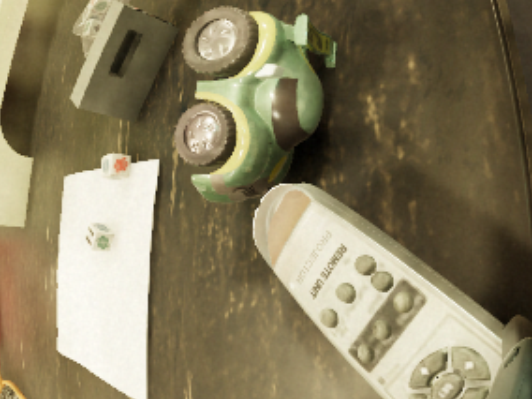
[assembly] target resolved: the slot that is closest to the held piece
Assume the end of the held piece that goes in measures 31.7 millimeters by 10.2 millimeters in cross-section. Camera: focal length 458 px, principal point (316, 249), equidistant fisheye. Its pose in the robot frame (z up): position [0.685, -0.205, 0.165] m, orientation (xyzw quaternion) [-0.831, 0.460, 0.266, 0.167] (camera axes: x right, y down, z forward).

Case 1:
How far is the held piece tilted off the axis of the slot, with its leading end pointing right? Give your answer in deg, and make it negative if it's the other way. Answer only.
-4
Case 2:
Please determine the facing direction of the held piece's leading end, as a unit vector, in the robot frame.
[0.11, 0.98, 0.14]
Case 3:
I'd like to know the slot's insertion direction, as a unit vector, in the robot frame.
[0.07, 1.00, 0.00]
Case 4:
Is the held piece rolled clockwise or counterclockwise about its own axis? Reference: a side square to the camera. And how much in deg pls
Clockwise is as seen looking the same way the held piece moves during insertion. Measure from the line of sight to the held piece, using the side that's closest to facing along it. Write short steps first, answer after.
Across its leading end, its midline runs from (259, 220) to (275, 187)
Square to the camera, that would run from (253, 219) to (280, 189)
So it's rolled about 30° counterclockwise
=> Counterclockwise, 30°
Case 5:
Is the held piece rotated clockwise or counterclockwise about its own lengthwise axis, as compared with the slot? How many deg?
Counterclockwise, 10°
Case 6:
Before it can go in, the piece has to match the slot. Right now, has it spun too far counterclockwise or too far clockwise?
counterclockwise
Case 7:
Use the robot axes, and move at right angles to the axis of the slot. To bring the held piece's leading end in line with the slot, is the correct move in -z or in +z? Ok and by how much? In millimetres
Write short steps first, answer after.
Move right ≈ 12.0 mm, along [0.63, -0.04, -0.78]
Move down in the image ≈ -1.3 mm, along [-0.78, 0.05, -0.63]
z: 12.0 × -0.78 + -1.3 × -0.63 = -8.5 mm
=> -z, 8.5 mm
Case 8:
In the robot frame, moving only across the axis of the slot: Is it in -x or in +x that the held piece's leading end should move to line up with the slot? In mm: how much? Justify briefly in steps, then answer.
Move right ≈ 12.0 mm, along [0.63, -0.04, -0.78]
Move down in the image ≈ -1.3 mm, along [-0.78, 0.05, -0.63]
x: 12.0 × 0.63 + -1.3 × -0.78 = 8.6 mm
=> +x, 8.6 mm
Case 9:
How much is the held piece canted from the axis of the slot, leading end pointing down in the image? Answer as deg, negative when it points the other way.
-7
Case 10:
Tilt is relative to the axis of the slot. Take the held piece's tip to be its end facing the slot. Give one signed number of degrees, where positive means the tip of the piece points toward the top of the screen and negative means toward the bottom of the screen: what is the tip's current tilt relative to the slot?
7
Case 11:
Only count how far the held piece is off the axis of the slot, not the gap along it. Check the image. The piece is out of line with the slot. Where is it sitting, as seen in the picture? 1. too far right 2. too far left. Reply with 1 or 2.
2
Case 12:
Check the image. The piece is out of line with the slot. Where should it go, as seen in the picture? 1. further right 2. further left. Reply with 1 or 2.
1
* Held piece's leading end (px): (266, 204)
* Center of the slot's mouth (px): (125, 54)
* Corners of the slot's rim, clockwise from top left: (128, 28), (143, 34), (122, 79), (107, 74)
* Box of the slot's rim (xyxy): [107, 28, 143, 79]
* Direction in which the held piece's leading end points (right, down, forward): [-0.70, -0.61, 0.37]
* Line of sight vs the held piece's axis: 60°
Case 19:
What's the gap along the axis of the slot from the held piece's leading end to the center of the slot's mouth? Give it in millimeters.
Hard to tell from this far: roughly 179 to 212 mm. A closer look would settle it.
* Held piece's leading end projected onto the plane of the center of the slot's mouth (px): (109, 62)
